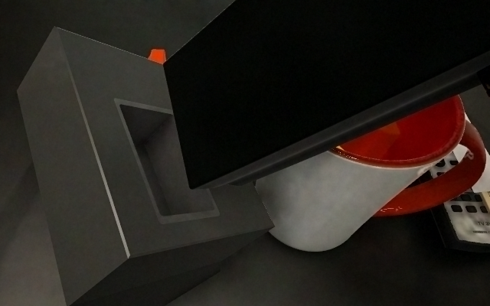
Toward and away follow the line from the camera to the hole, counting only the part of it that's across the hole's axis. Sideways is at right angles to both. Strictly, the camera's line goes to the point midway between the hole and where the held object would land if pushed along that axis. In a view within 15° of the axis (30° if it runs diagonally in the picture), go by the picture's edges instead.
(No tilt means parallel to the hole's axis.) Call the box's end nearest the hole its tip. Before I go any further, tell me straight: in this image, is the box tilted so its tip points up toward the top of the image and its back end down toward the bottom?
Yes
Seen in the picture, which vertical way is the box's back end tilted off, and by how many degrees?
Down, 9°
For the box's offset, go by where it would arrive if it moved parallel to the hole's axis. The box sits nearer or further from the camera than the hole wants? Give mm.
Further, 3.2 mm.
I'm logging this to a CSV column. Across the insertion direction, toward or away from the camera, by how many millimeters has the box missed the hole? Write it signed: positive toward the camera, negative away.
-3.2
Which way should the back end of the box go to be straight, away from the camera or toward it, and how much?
Away from the camera, 12 degrees.
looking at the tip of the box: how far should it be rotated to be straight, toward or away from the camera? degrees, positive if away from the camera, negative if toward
-12°
